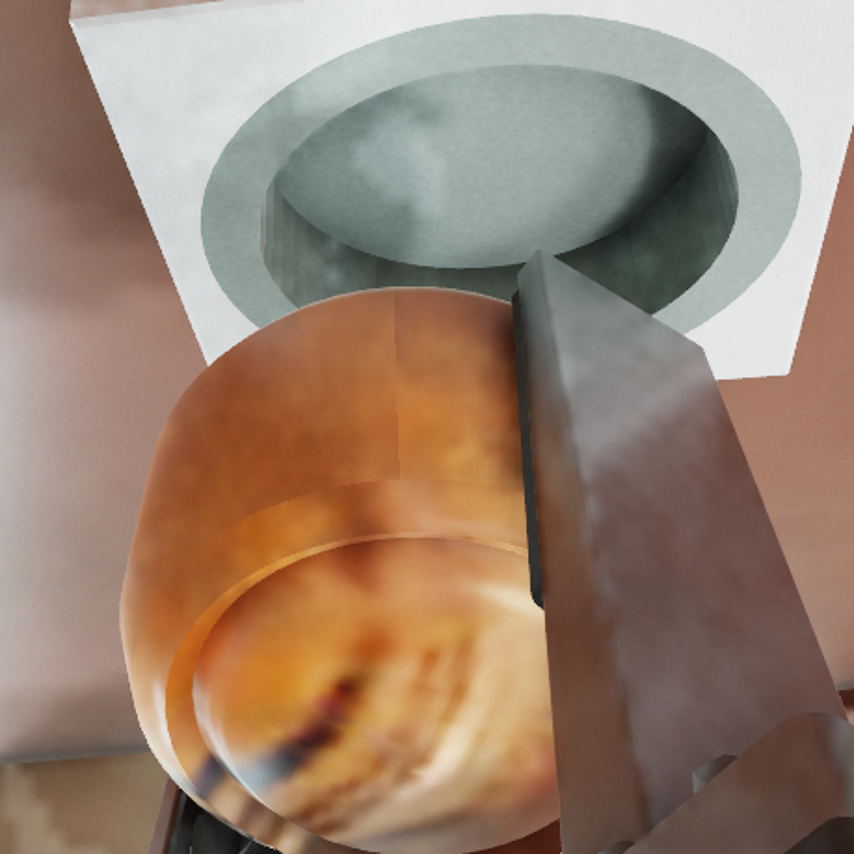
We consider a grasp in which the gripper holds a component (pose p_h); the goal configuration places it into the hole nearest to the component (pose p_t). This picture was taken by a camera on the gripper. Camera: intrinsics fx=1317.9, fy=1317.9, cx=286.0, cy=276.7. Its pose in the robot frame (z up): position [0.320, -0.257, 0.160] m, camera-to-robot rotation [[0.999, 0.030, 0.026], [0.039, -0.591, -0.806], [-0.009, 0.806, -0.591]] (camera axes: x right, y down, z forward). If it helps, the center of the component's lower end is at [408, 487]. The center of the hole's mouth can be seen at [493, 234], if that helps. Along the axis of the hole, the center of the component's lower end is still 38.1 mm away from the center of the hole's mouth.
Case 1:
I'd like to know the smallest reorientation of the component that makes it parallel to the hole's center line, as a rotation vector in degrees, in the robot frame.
[22, 4, 0]
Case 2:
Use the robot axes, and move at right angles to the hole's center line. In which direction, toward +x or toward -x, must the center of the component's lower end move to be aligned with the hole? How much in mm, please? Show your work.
Move to the right ≈ 14.4 mm, along [0.98, 0.18, 0.00]
Move away from the viewer ≈ -3.8 mm, along [0.18, -0.98, 0.00]
x: 14.4 × 0.98 + -3.8 × 0.18 = 13.4 mm
=> +x, 13.4 mm
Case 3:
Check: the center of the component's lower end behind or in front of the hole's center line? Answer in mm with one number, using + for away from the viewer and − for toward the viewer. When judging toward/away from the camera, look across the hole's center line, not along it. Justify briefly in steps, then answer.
Leading end at [408, 487], hole at [493, 234]
Gap along the axis ≈ 38.1 mm
Pushed straight in, it lands at [397, 257]
Its miss has a component of 15.7 px away from the viewer
Scale that way ≈ 4.11 px/mm
Offset = 15.7 / 4.11 = 3.8 mm
=> 3.8
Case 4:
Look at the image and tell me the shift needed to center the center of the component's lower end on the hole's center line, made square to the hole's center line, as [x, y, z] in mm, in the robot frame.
[13.5, 6.4, 0.0]
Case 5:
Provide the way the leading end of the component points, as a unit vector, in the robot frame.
[0.06, -0.38, -0.92]
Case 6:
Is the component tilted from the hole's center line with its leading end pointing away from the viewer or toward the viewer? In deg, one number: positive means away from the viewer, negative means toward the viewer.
23
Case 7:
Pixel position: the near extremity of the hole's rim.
[489, 65]
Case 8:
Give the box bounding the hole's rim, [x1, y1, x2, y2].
[258, 64, 738, 361]
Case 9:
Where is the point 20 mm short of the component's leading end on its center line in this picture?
[412, 597]
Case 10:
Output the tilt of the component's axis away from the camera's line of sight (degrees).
40 degrees
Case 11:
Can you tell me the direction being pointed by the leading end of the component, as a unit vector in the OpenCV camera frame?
[0.06, -0.52, 0.85]
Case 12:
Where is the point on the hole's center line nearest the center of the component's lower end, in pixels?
[518, 467]
